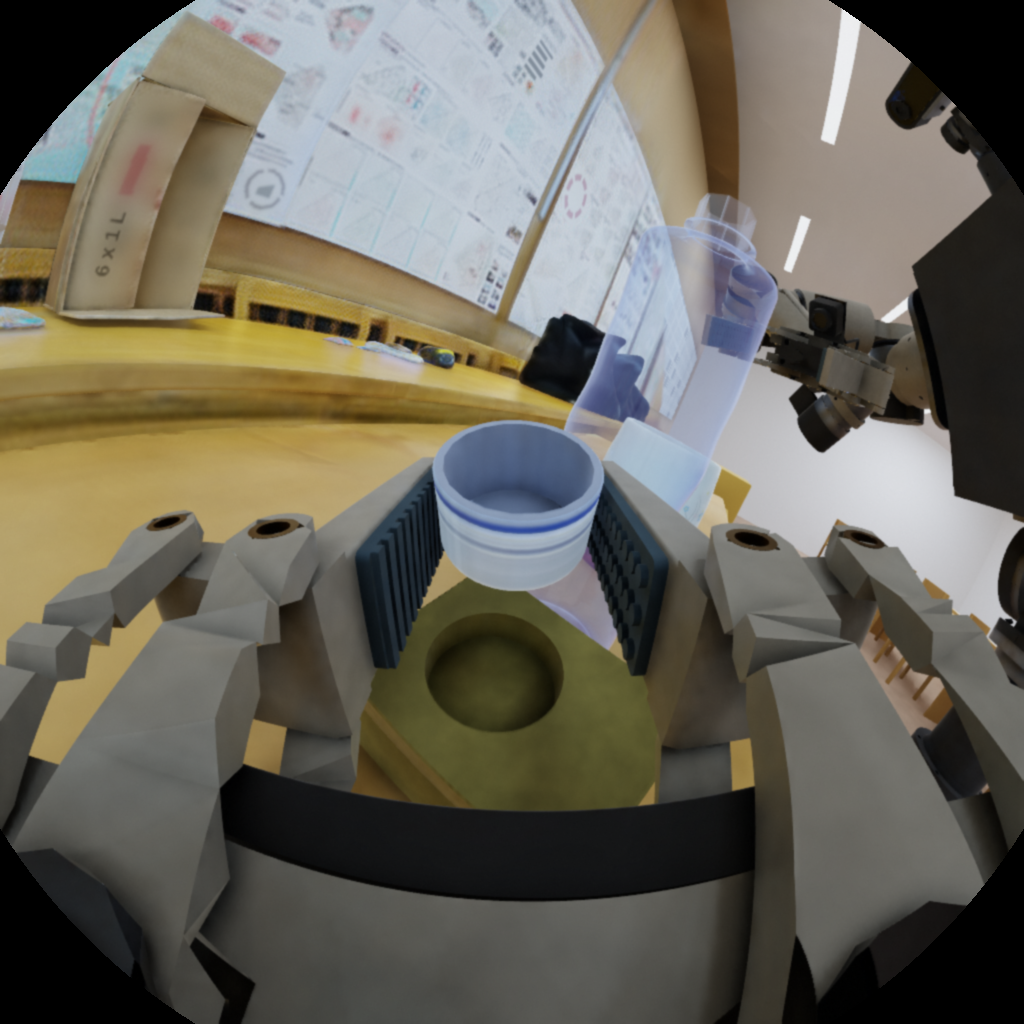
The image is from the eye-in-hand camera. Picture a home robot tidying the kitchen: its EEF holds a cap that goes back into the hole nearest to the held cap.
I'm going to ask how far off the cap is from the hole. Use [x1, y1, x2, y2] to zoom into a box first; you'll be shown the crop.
[320, 360, 790, 830]
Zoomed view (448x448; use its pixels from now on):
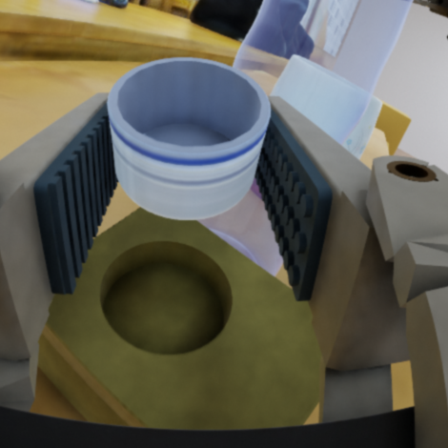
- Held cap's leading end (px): (184,168)
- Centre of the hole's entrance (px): (166,293)
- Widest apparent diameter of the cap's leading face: 136 px
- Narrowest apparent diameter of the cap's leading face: 98 px
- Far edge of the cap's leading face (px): (191,125)
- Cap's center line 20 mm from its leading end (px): (189,100)
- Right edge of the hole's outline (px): (232,302)
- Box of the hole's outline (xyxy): [99, 241, 232, 354]
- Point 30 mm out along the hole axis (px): (177,226)
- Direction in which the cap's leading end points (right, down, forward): [-0.04, 0.74, 0.68]
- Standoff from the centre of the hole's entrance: 34.2 mm
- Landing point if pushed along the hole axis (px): (171,251)
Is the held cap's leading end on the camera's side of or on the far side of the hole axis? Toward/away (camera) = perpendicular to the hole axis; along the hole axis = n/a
Far side
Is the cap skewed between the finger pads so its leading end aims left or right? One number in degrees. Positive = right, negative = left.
-2
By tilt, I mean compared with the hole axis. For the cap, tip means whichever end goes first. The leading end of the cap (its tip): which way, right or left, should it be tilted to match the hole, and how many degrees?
Left, 3°
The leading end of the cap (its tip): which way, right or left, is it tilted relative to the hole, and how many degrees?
Right, 3°
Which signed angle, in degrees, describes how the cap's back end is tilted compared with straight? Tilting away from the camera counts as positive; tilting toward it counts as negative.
-4°
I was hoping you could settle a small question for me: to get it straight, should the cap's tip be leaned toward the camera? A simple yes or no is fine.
Yes
